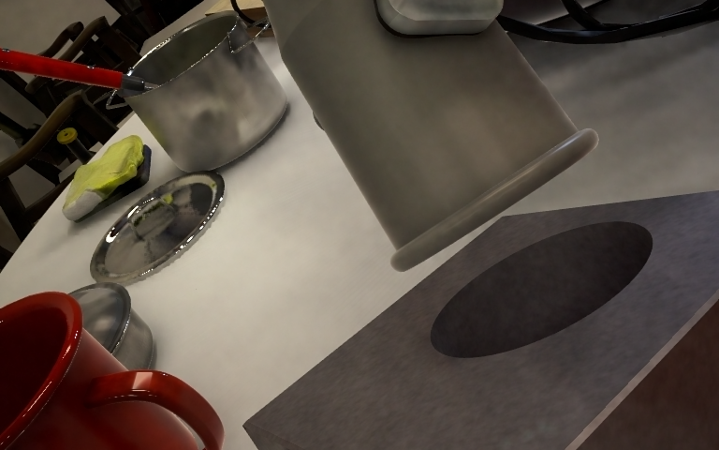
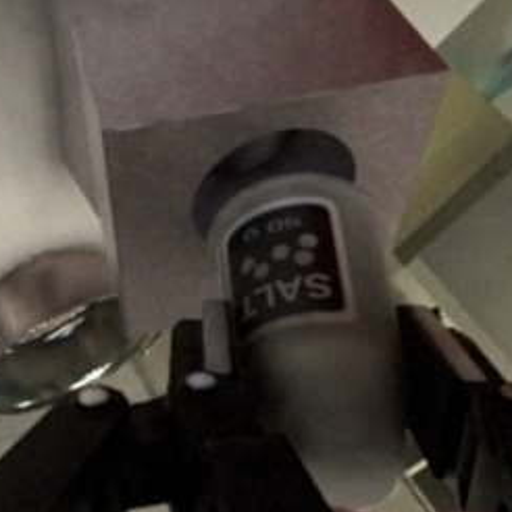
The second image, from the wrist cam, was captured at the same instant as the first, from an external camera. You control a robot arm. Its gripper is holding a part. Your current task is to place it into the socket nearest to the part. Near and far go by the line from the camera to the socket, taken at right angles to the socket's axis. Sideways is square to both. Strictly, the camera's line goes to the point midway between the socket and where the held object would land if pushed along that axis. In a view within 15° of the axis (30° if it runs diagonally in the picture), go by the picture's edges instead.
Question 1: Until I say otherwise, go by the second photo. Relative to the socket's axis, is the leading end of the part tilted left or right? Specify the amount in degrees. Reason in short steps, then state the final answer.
Leading end at (295, 238)
50 mm back along its center line: (319, 398)
If it were straight, that would be at (373, 401)
The difference has a component of 47.0 px left
At about 4.69 px/mm, that's 47.0 / 4.69 = 10.0 mm
Its rear end leans asin(10.0 / 50) = 12° that way, so its leading end points right
=> right, 12°
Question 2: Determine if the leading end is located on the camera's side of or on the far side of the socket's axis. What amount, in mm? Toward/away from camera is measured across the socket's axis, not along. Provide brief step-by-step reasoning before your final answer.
The second photo: leading end at (295, 238), socket at (274, 196)
The first photo: leading end at (498, 211), socket at (535, 285)
Let g be the gap along the axis, d the offset away from the second photo's camera, and s the offset to the right in the second photo
s ≈ 0.3 mm
In the second photo it looks 12.4 mm out along the axis: 0.75 g + 0.66 d = 12.4
In the first photo it looks 15.8 mm out along the axis: 0.93 g - 0.31 d - 0.2 s = 15.8
Solving: g = 16.9 mm, d = -0.4 mm
=> camera's side, 0.4 mm
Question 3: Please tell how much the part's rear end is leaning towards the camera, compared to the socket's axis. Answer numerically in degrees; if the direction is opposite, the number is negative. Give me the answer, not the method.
9
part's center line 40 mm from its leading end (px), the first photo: (386, 42)
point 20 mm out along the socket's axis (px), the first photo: (489, 199)
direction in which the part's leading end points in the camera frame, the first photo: [0.54, 0.84, -0.05]
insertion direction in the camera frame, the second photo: [-0.19, -0.74, 0.65]
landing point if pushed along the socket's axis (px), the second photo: (274, 195)
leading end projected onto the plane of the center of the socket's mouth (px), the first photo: (537, 283)
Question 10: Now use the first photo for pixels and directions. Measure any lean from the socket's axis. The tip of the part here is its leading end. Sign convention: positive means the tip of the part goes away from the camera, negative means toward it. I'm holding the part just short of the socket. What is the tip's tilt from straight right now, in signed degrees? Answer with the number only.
-14
